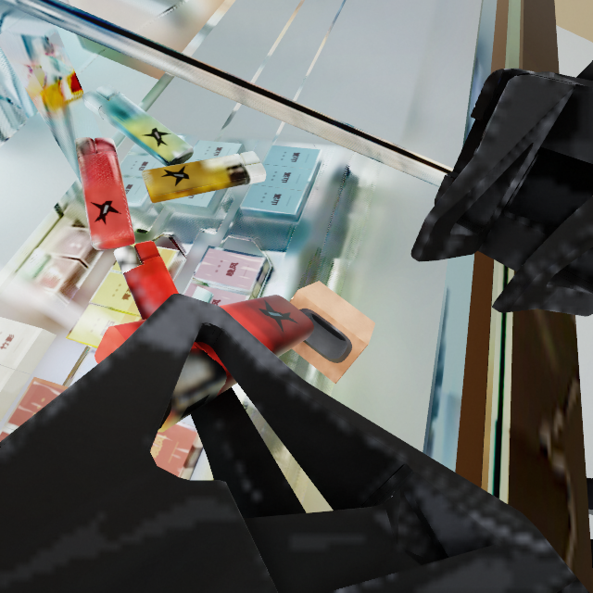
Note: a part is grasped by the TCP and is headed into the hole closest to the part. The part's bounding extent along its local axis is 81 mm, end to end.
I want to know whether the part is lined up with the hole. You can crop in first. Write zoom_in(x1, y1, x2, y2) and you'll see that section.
zoom_in(110, 220, 400, 510)
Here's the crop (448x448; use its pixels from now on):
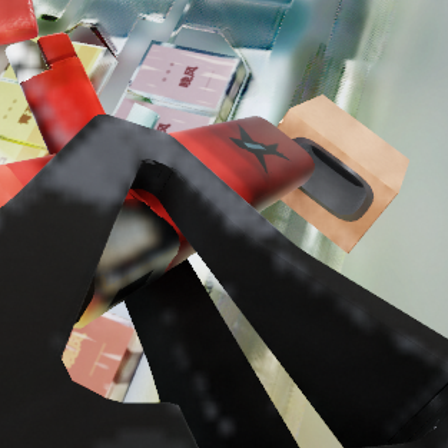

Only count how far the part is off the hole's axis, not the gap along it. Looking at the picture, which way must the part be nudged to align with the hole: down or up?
Down

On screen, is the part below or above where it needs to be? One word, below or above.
above

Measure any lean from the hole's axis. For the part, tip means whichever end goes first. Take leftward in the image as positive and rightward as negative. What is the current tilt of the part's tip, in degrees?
-4°

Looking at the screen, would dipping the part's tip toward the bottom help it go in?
No

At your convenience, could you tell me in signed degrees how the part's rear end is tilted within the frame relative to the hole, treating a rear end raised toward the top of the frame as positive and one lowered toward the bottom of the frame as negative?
+3°
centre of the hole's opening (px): (324, 179)
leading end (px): (279, 149)
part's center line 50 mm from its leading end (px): (172, 190)
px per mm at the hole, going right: 3.3
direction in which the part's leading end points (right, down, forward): [0.37, -0.09, 0.93]
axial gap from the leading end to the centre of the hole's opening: 14.8 mm
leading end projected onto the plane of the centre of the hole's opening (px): (295, 138)
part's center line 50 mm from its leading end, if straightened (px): (188, 207)
